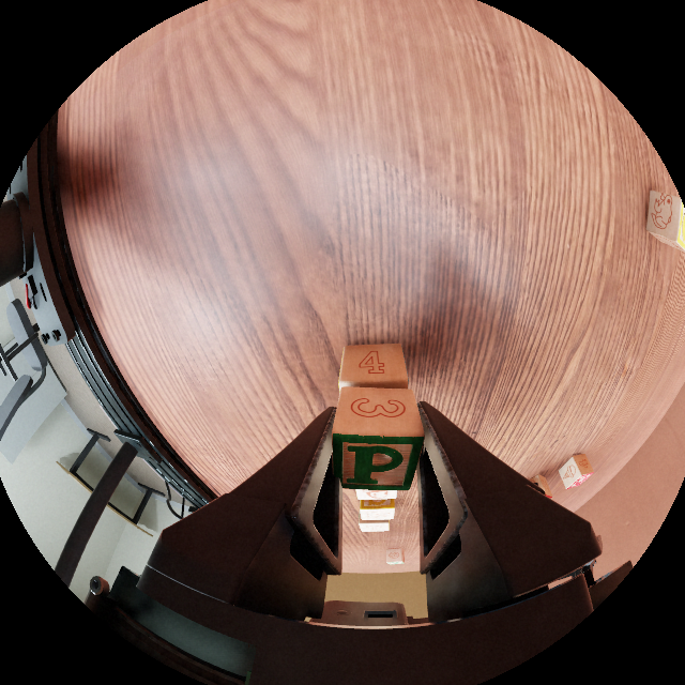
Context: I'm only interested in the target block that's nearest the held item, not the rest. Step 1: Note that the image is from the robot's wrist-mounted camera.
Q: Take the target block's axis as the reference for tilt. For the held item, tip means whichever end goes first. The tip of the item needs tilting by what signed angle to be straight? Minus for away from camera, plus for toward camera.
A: +10.8°

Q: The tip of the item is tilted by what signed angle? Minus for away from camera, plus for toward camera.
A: -10.8°

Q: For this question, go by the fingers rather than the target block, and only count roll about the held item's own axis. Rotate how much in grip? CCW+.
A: +6.2°

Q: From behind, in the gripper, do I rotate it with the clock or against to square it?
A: against

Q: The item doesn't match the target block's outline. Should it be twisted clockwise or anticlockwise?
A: anticlockwise

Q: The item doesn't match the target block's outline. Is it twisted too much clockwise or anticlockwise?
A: clockwise
